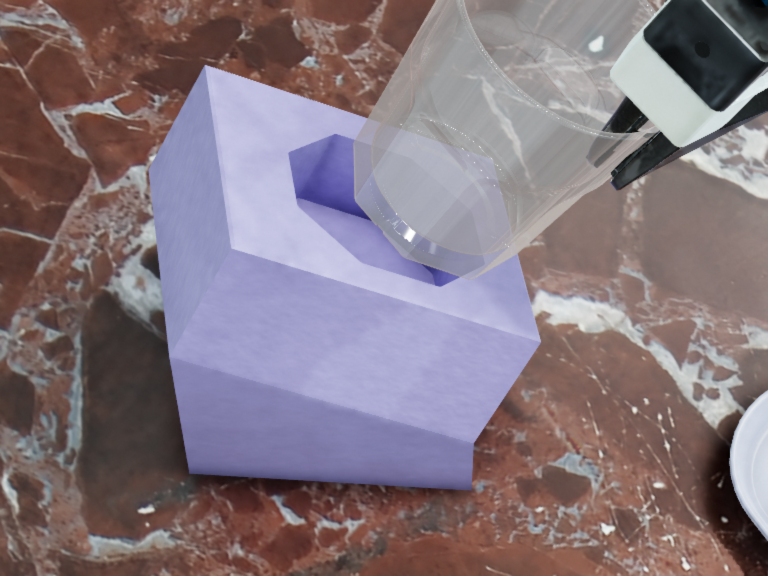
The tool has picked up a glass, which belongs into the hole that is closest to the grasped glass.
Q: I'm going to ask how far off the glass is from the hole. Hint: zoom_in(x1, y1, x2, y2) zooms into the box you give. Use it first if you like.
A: zoom_in(220, 0, 660, 440)
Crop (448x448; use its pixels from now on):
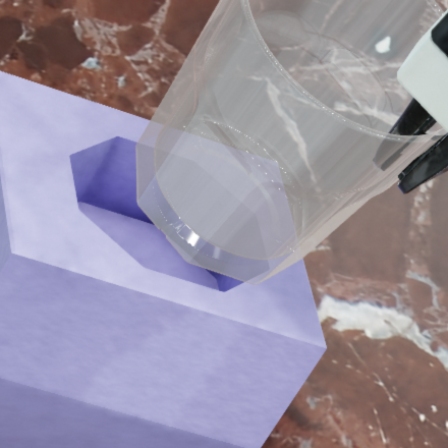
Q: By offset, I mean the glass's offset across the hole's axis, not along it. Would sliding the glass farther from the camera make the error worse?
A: Yes
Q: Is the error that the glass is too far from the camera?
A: Yes
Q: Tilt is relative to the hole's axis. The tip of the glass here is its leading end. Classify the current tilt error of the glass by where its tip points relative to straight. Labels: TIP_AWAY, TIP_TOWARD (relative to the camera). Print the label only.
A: TIP_AWAY
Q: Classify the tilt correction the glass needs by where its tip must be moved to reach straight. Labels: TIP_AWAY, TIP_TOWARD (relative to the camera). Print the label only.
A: TIP_TOWARD
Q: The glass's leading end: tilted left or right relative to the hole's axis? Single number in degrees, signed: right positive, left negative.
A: -6
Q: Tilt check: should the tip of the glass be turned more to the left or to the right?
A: right
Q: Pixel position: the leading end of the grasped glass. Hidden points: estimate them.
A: [216, 205]
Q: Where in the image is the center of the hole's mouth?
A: [169, 212]
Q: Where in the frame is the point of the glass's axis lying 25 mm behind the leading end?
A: [254, 159]
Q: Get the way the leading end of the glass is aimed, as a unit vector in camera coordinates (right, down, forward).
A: [-0.47, 0.57, 0.67]
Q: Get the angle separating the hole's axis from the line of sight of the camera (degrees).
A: 60
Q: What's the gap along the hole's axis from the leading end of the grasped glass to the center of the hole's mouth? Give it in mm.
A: 7.6 mm
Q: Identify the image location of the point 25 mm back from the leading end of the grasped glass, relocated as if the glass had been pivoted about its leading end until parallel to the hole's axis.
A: [251, 147]
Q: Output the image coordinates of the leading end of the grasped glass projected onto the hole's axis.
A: [180, 195]
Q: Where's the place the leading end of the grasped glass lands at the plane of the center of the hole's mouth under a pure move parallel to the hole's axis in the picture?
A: [206, 222]
